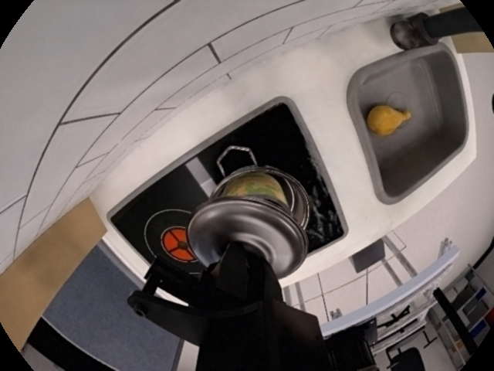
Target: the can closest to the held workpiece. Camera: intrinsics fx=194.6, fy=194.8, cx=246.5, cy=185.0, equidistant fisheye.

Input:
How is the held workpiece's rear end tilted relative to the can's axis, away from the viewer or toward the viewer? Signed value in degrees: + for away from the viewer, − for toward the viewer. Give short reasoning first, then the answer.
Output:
Leading end at [244, 248]
10 mm back along its center line: [241, 258]
If it were straight, that would be at [244, 257]
The difference has a component of 1.2 px away from the viewer
At about 1.03 px/mm, that's 1.2 / 1.03 = 1.2 mm
Its rear end leans asin(1.2 / 10) = 7° that way, so its leading end points toward the viewer
Answer: 7

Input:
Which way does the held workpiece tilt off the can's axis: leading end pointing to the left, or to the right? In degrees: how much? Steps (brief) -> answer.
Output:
Leading end at [244, 248]
10 mm back along its center line: [241, 258]
If it were straight, that would be at [244, 257]
The difference has a component of 2.3 px to the left
At about 1.46 px/mm, that's 2.3 / 1.46 = 1.6 mm
Its rear end leans asin(1.6 / 10) = 9° that way, so its leading end points to the right
Answer: 9° right
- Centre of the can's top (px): [254, 231]
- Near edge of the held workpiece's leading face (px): [240, 194]
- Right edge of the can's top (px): [295, 230]
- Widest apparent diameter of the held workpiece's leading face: 124 px
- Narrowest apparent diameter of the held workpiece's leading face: 84 px
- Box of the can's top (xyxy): [214, 194, 295, 260]
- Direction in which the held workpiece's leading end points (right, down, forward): [0.16, -0.49, 0.86]
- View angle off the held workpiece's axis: 49°
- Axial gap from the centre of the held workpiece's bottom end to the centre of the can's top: 20.3 mm
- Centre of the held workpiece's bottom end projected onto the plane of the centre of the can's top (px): [244, 231]
